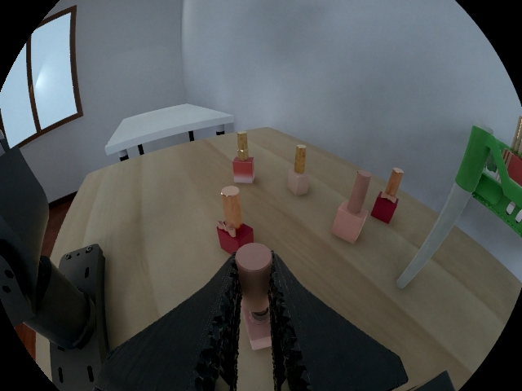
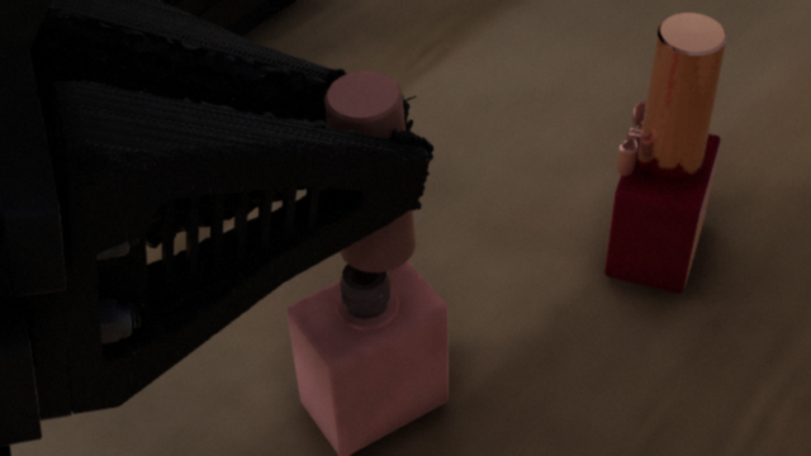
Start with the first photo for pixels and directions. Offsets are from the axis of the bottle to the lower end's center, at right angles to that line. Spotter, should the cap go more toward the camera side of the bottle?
Yes
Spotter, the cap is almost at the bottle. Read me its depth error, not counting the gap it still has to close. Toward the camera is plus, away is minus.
-4.2 mm
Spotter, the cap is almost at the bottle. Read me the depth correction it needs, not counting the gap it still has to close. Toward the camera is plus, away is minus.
+4.2 mm
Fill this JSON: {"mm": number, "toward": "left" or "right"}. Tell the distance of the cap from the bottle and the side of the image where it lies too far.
{"mm": 2.4, "toward": "left"}
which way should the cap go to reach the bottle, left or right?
right
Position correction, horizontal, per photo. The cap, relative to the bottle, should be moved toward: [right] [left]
Right
